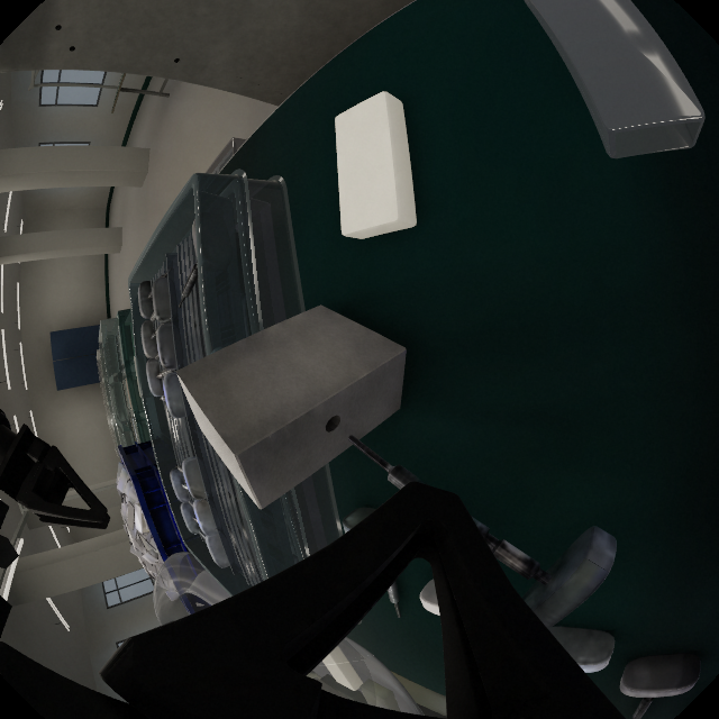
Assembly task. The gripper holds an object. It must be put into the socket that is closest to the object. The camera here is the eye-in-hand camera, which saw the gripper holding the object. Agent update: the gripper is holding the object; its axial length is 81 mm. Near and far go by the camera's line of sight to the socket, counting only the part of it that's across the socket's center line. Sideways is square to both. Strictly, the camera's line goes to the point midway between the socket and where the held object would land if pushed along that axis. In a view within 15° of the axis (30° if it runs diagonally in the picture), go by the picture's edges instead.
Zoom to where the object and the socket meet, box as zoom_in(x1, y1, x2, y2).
zoom_in(290, 360, 410, 480)
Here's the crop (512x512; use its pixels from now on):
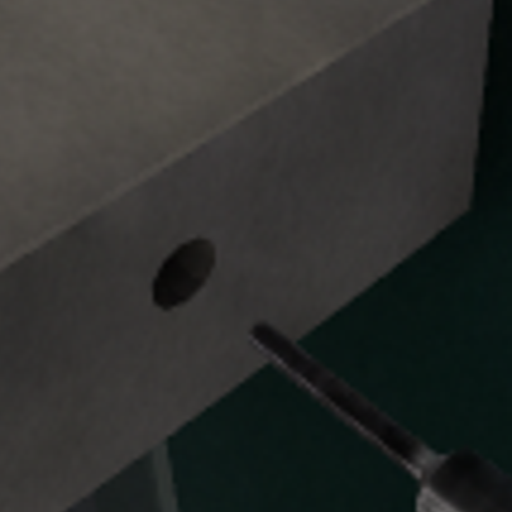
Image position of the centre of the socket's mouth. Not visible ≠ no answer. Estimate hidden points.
[184, 273]
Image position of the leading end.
[254, 330]
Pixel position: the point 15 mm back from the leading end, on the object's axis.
[401, 447]
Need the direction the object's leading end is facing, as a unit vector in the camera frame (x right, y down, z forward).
[-0.69, -0.43, 0.58]
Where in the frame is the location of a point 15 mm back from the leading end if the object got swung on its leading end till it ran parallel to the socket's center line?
[403, 445]
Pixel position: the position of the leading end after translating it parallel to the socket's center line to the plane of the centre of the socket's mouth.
[196, 284]
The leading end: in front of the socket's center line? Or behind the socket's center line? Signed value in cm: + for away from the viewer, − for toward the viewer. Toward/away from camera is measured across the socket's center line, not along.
0.24
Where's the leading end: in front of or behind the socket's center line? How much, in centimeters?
0.24 cm behind
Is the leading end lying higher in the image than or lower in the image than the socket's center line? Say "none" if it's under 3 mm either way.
none
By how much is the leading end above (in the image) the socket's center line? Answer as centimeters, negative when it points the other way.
0.00
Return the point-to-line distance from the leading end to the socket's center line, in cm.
0.24
